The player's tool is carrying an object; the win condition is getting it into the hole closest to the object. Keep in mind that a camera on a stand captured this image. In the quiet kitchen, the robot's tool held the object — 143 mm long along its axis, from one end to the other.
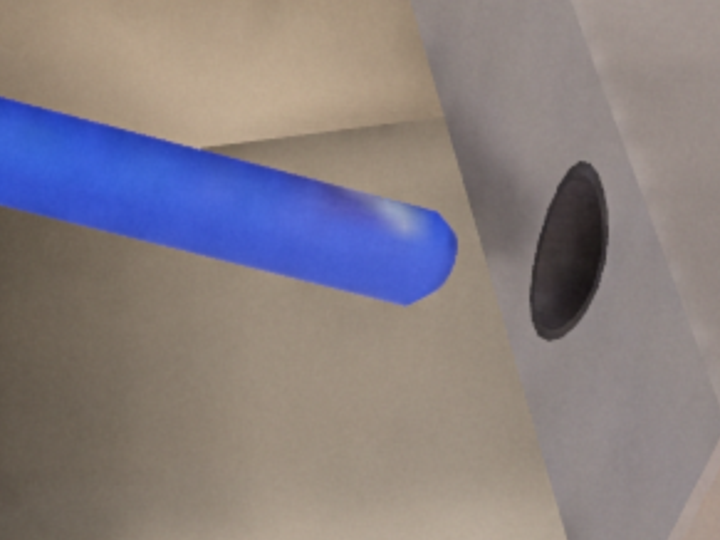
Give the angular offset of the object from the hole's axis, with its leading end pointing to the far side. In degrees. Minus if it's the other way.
+1

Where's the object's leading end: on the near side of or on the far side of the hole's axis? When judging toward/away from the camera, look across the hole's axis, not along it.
Near side

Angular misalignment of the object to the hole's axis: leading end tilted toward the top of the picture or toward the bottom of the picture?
Down

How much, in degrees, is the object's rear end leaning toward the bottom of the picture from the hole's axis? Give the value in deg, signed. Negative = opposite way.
-7

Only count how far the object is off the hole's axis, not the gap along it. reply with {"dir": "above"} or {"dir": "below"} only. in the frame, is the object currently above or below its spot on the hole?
{"dir": "below"}

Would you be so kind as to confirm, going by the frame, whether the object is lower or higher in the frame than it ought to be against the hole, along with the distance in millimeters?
Lower, 1.6 mm
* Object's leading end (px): (447, 266)
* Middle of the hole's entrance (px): (567, 258)
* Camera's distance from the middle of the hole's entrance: 19.0 cm
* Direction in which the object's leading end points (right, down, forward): [0.93, 0.23, 0.30]
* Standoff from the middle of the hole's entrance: 1.03 cm
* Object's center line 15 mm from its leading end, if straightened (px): (238, 240)
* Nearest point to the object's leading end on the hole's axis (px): (432, 241)
